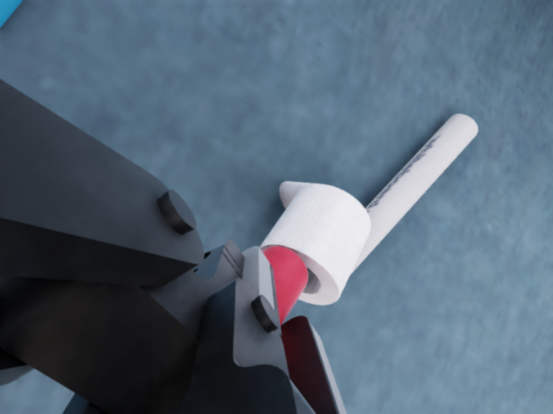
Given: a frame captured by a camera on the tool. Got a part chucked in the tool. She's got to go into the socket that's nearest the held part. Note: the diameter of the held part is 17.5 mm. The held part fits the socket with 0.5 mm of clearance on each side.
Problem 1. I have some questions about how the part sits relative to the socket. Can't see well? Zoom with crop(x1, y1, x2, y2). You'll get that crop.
crop(210, 180, 340, 310)
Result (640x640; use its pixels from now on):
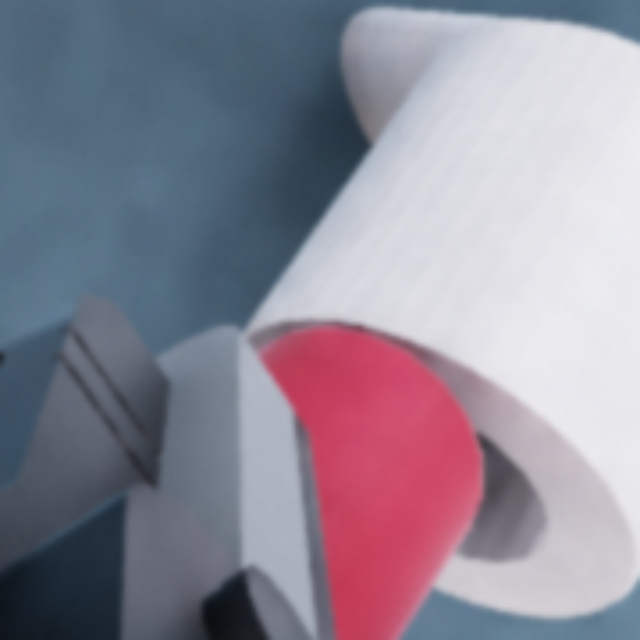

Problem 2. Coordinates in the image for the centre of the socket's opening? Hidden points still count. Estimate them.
(423, 475)

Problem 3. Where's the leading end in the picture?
(363, 436)

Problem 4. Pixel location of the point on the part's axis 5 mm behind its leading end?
(329, 479)

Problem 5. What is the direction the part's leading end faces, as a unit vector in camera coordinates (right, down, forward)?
[0.44, -0.40, 0.80]

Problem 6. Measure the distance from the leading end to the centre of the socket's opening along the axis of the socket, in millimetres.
3 mm

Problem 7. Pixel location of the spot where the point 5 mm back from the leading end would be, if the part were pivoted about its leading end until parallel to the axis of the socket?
(326, 497)

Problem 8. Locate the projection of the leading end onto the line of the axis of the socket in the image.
(403, 509)

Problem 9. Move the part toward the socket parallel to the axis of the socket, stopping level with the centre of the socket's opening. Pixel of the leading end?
(384, 402)

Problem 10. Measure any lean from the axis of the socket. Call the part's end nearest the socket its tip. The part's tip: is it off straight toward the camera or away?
Away, by 20°.

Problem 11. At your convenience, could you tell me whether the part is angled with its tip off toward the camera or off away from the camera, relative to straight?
Away

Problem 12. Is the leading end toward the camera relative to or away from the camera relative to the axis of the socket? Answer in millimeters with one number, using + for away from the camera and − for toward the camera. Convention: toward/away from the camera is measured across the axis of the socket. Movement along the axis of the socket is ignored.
-6

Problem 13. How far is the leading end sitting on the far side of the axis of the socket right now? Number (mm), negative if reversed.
-6
